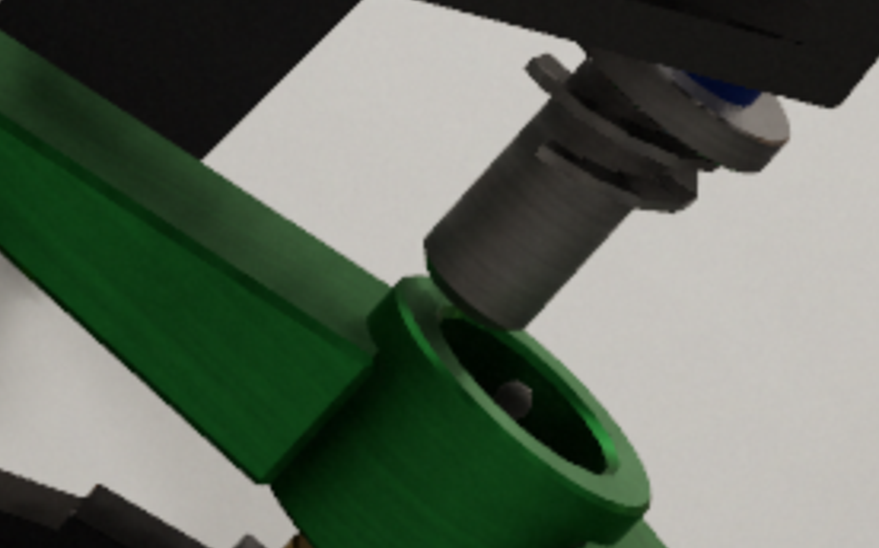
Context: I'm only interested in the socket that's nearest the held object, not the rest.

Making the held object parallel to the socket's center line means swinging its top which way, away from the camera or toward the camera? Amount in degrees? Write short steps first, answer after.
Leading end at (464, 294)
20 mm back along its center line: (611, 132)
If it were straight, that would be at (614, 132)
The difference has a component of 1.6 px toward the camera
At about 2.76 px/mm, that's 1.6 / 2.76 = 0.6 mm
Its top leans asin(0.6 / 20) = 2° that way, so its leading end points away from the camera
Answer: away, 2°
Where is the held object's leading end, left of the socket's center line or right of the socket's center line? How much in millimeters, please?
left, 9.9 mm
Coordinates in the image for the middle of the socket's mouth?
(528, 390)
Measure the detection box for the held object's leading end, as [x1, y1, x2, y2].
[412, 246, 516, 342]
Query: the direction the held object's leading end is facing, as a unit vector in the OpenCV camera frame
[-0.64, 0.71, 0.28]
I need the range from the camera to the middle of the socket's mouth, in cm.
67.7 cm
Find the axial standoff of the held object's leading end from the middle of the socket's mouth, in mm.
2.9 mm
